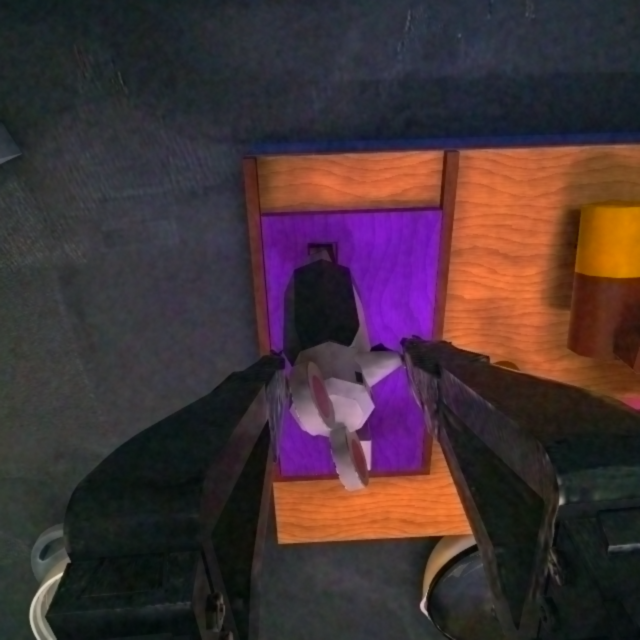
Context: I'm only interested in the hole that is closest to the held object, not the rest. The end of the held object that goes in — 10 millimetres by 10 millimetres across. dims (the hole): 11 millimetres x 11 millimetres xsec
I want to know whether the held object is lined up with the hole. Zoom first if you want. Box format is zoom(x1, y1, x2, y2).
zoom(260, 220, 360, 320)
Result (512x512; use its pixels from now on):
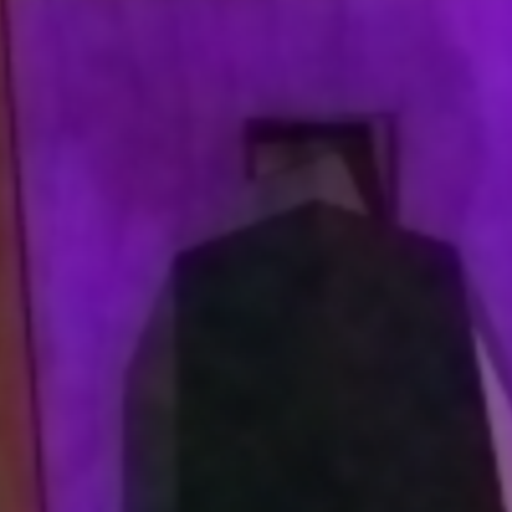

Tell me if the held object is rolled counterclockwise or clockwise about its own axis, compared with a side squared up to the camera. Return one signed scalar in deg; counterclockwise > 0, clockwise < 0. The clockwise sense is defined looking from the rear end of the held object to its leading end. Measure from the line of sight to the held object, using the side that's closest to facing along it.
19
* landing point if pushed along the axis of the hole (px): (302, 194)
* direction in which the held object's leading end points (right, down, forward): [-0.04, -0.60, 0.80]
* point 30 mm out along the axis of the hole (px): (342, 326)

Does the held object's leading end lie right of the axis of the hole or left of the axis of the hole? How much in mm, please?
2 mm left

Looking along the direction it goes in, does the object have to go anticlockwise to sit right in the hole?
No

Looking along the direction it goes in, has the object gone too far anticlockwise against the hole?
Yes

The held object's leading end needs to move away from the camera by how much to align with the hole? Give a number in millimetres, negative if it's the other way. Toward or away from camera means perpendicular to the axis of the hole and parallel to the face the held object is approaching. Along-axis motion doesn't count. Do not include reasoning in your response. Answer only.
0
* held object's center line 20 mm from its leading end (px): (314, 335)
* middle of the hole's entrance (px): (323, 191)
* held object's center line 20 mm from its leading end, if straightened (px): (313, 288)
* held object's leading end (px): (302, 200)

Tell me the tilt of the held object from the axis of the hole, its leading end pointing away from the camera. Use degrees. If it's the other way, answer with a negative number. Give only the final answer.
-11

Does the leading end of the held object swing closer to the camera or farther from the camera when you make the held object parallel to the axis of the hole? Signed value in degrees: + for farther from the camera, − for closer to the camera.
11
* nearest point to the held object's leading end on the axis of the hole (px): (323, 197)
